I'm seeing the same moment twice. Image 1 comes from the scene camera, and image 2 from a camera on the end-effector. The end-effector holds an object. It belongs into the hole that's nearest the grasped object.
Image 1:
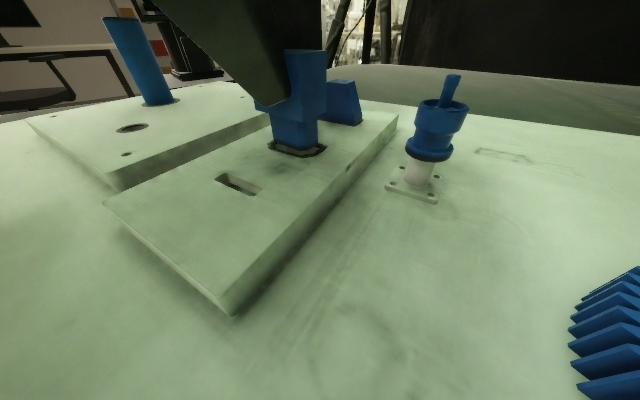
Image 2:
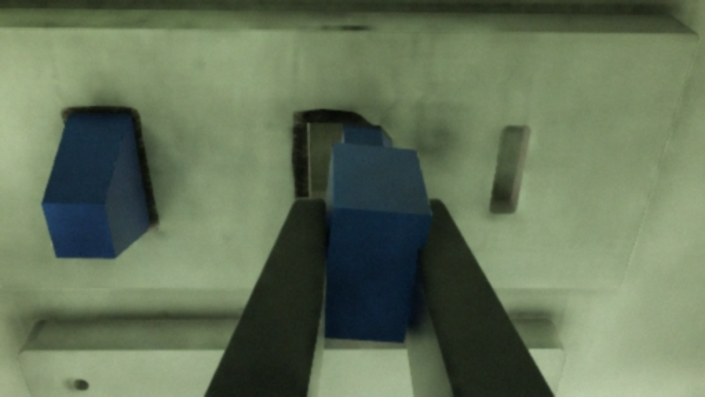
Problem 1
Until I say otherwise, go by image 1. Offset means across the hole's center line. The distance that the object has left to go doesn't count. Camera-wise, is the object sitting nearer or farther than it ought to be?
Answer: nearer
